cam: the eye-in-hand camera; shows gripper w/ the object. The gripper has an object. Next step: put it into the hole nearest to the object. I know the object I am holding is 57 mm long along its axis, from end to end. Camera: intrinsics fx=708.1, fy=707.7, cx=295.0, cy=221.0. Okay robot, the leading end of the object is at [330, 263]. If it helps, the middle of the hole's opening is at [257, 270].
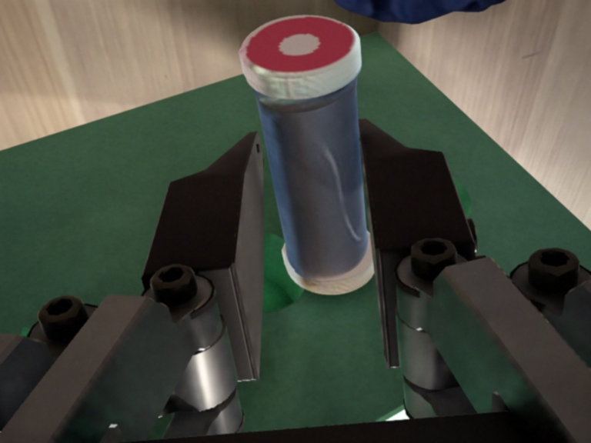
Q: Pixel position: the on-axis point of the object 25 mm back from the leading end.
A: [322, 179]

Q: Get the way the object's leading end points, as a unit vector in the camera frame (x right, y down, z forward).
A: [0.10, 0.71, 0.69]

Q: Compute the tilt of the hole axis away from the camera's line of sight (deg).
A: 36

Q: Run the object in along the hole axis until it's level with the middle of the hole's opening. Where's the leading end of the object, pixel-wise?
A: [325, 287]

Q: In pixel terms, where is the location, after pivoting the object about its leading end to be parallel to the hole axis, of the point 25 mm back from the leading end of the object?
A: [346, 188]

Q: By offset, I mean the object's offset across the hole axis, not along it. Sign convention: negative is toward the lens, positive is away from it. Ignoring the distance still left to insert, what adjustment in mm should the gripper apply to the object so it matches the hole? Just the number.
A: 2.2

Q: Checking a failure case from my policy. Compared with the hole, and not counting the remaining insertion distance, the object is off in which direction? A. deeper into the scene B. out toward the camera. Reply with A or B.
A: B

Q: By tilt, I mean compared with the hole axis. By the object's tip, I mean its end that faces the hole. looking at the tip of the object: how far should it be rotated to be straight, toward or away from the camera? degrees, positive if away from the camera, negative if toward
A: +5°

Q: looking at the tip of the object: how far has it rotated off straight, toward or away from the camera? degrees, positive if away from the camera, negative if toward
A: -5°

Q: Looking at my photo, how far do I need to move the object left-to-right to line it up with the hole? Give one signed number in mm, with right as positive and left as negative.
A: -16.5 mm

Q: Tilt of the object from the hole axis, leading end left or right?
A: right

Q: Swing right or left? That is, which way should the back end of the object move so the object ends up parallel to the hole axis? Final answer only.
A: right
